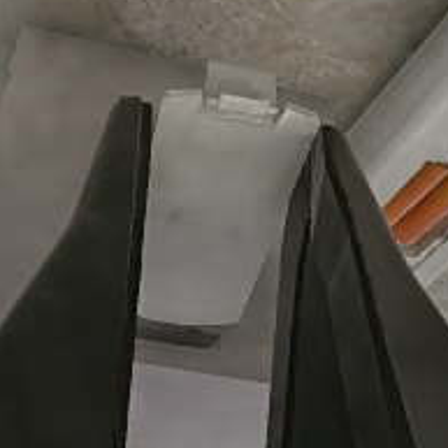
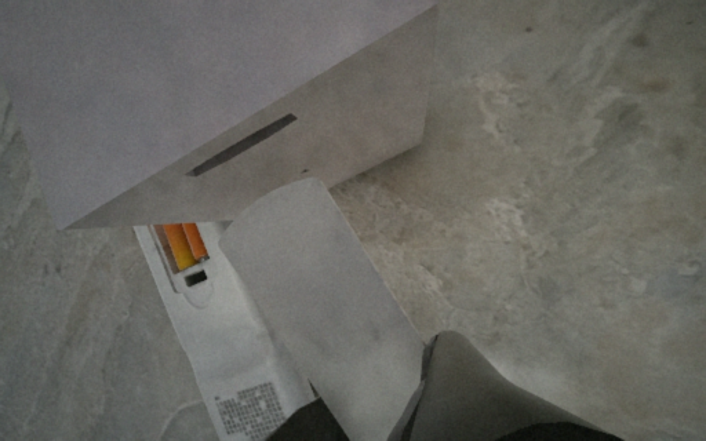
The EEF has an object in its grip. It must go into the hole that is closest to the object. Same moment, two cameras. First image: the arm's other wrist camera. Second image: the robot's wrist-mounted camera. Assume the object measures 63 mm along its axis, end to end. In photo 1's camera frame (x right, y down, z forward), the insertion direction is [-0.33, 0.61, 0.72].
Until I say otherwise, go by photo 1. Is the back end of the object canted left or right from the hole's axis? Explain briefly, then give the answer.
Leading end at (174, 317)
50 mm back along its center line: (227, 150)
If it were straight, that would be at (269, 197)
The difference has a component of 38.5 px left
At about 6.06 px/mm, that's 38.5 / 6.06 = 6.4 mm
Its back end leans asin(6.4 / 50) = 7° that way, so its leading end points right
Answer: left
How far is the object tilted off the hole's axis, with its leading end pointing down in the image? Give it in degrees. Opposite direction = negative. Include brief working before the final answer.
Leading end at (174, 317)
50 mm back along its center line: (227, 150)
If it were straight, that would be at (269, 197)
The difference has a component of 42.9 px up in the image
At about 5.56 px/mm, that's 42.9 / 5.56 = 7.7 mm
Its back end leans asin(7.7 / 50) = 9° that way, so its leading end points down in the image
Answer: 9
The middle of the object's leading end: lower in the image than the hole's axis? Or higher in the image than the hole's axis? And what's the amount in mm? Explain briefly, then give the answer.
Leading end at (174, 317), hole at (160, 332)
Gap along the axis ≈ 11.8 mm
Pushed straight in, it lands at (157, 339)
Its miss has a component of 7.7 px down in the image
Scale that way ≈ 4.84 px/mm
Offset = 7.7 / 4.84 = 1.6 mm
Answer: lower, 1.6 mm
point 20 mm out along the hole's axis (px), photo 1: (190, 293)
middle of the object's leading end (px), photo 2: (258, 200)
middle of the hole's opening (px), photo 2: (239, 147)
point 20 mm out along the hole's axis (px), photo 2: (277, 240)
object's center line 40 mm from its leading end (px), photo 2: (369, 369)
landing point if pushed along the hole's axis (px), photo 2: (235, 144)
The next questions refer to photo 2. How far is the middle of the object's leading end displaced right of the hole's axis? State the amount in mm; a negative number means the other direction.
-0.4
